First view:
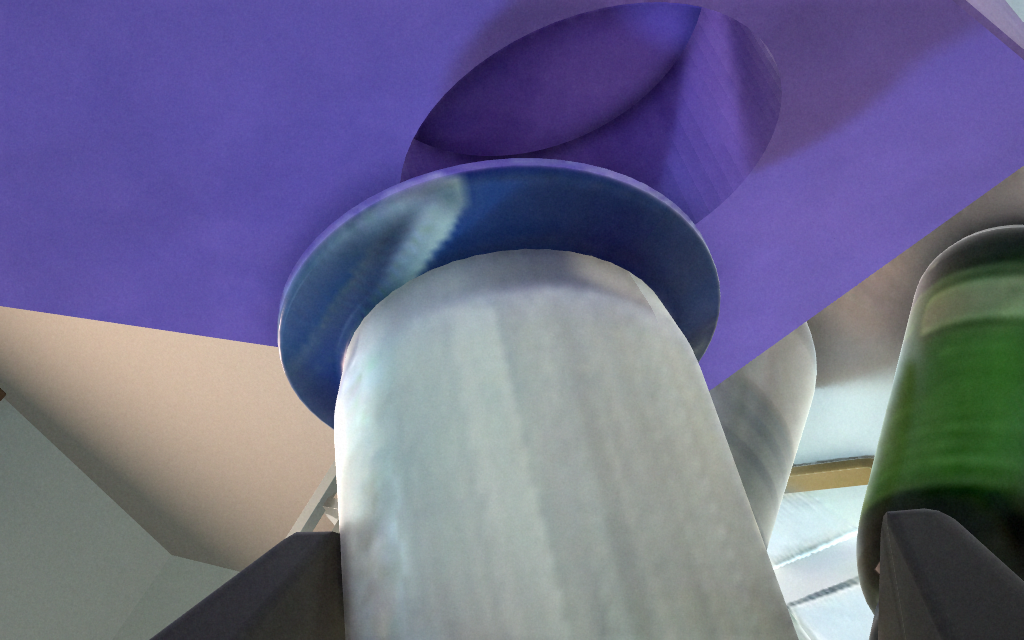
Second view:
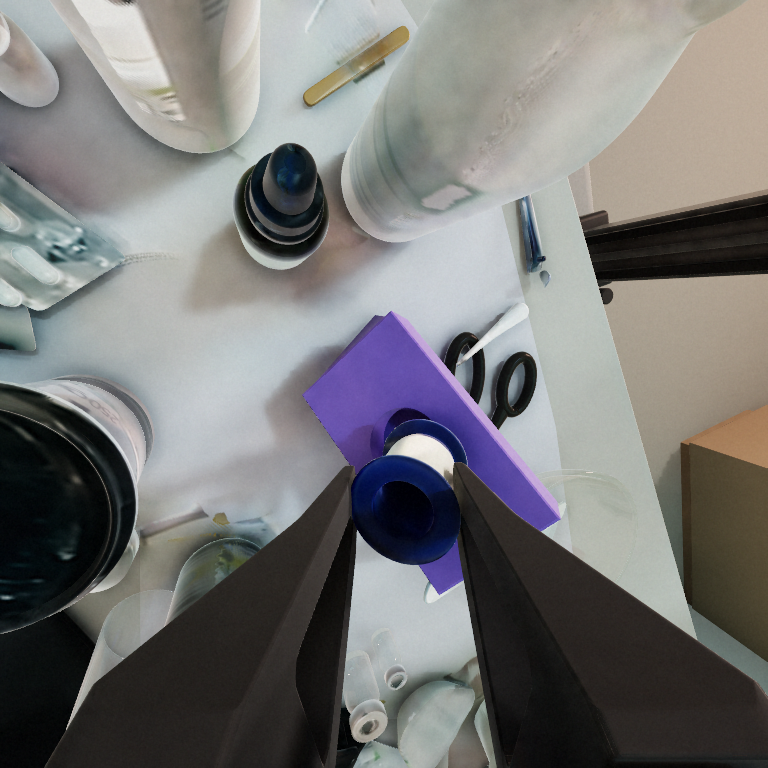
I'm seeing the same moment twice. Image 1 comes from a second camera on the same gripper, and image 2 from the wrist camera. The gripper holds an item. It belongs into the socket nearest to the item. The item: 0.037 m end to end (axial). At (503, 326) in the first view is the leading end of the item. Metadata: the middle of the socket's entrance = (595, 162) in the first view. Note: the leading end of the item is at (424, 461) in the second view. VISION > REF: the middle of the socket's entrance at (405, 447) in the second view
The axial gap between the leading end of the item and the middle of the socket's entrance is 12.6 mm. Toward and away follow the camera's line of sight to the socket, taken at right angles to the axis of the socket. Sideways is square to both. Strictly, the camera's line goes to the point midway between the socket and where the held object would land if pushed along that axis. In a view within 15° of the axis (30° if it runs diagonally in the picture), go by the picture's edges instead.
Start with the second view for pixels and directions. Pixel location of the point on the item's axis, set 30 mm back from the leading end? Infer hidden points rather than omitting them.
(406, 498)
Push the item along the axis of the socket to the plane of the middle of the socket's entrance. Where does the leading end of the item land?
(432, 455)
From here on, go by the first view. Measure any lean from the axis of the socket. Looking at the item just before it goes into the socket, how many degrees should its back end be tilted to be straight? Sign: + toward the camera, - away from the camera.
-10°
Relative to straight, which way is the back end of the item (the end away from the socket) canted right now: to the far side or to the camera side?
Camera side
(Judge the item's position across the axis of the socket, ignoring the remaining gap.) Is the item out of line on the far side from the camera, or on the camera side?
On the camera side, 3.5 mm.
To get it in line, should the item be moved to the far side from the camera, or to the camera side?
To the far side from the camera, 3.5 mm.
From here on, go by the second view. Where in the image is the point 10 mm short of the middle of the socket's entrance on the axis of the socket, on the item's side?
(397, 450)
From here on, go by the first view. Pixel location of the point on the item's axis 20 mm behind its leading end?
(561, 588)
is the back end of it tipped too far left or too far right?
left
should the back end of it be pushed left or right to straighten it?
right
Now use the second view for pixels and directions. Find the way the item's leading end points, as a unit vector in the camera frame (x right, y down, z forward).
[0.27, -0.16, 0.95]
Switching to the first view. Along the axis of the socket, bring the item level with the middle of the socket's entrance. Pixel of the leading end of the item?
(455, 191)
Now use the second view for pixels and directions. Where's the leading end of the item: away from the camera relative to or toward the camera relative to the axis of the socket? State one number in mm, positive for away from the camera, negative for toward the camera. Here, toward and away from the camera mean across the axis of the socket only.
-8.2
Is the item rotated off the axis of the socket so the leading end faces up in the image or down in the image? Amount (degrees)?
up, 11°
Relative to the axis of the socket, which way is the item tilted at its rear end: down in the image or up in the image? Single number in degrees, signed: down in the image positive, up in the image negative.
11
